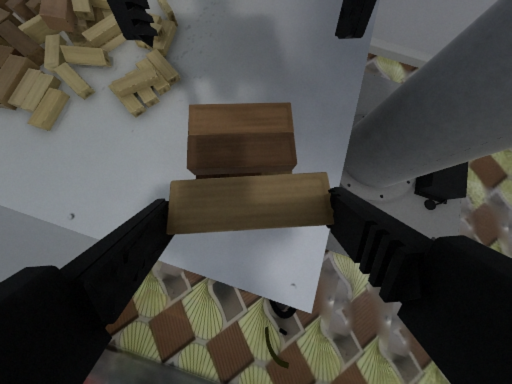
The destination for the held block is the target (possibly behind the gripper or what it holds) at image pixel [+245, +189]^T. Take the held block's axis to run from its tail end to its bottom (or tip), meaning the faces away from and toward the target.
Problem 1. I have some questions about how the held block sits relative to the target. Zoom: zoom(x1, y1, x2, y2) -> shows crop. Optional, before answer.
zoom(140, 80, 350, 290)
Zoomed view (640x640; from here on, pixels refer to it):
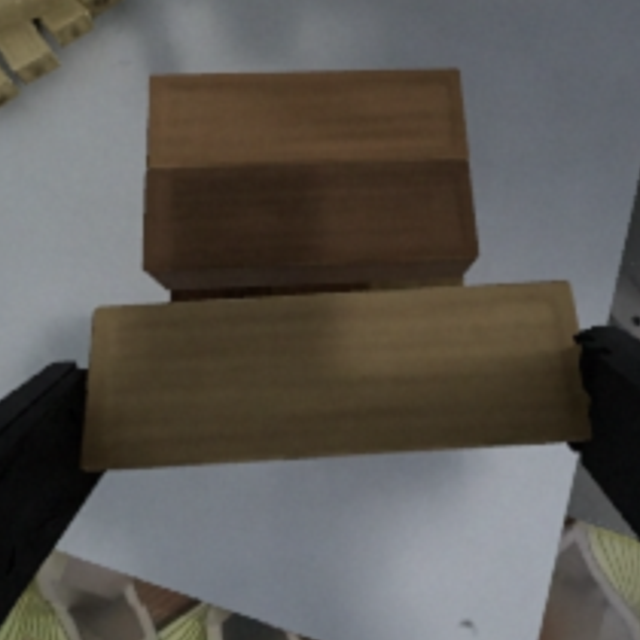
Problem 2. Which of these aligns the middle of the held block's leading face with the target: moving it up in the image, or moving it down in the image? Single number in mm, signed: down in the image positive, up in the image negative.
-14
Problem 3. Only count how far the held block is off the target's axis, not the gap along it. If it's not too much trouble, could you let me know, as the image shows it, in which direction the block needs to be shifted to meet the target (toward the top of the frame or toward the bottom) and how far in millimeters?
Toward the top of the frame, 14 mm
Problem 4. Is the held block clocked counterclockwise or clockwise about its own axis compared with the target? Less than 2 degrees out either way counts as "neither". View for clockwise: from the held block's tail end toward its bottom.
neither
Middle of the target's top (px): (320, 333)
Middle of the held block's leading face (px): (340, 385)
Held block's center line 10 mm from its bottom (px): (338, 374)
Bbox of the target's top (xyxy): [268, 281, 374, 387]
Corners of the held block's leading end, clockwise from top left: (134, 331), (536, 308), (559, 443), (125, 470)
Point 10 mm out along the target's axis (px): (318, 322)
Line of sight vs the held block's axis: 10 degrees
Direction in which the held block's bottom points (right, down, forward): [0.00, 0.26, 0.97]
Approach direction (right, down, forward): [-0.04, 0.20, 0.98]
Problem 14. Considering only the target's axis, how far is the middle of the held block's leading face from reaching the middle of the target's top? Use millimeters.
Can't tell exactly when looking along the axis: about 20 to 31 mm. A look from the side would settle it.
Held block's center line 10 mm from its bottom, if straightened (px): (340, 378)
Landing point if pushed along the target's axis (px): (339, 398)
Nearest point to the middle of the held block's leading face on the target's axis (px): (315, 299)
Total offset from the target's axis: 15 mm
